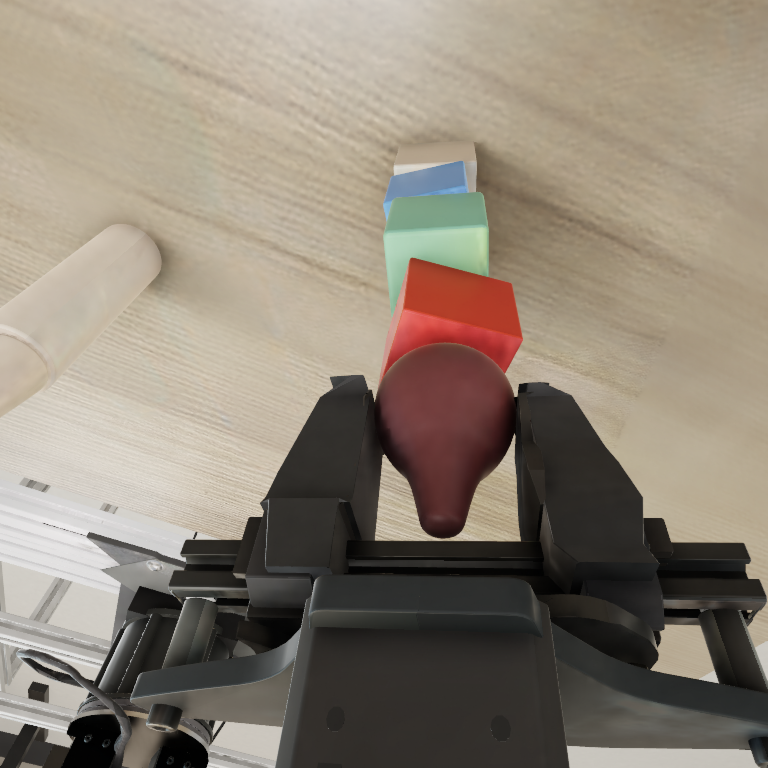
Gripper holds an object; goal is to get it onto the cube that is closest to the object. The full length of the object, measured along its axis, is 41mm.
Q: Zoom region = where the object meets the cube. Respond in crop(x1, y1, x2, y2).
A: crop(260, 280, 610, 630)
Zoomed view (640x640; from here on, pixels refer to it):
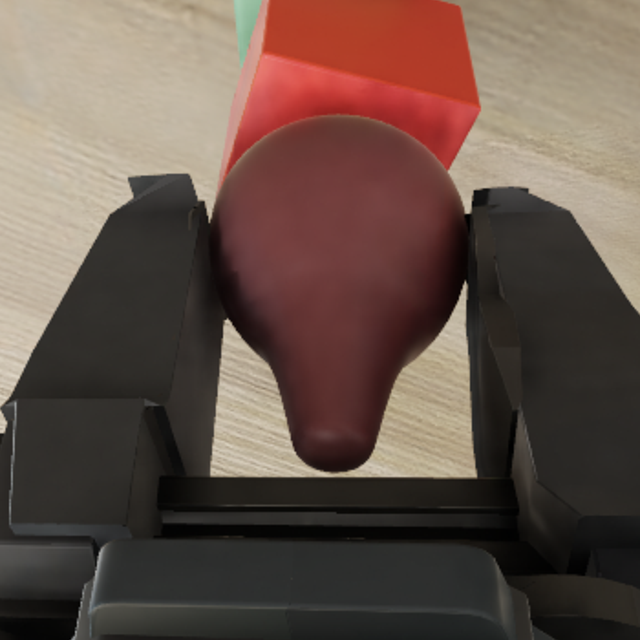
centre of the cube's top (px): [338, 167]
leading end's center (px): [337, 198]
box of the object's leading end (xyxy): [228, 108, 450, 276]
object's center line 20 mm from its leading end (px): [335, 309]
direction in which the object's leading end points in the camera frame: [0.10, -0.65, 0.76]
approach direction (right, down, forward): [0.10, -0.60, 0.79]
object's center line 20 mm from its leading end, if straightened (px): [336, 302]
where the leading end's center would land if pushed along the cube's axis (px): [338, 168]

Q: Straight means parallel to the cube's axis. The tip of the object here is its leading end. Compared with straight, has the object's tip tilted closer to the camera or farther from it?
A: Closer to the camera.

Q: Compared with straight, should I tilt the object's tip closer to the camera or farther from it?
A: Farther from the camera.

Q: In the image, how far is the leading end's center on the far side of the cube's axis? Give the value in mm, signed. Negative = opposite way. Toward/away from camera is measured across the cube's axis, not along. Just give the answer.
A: 0.1
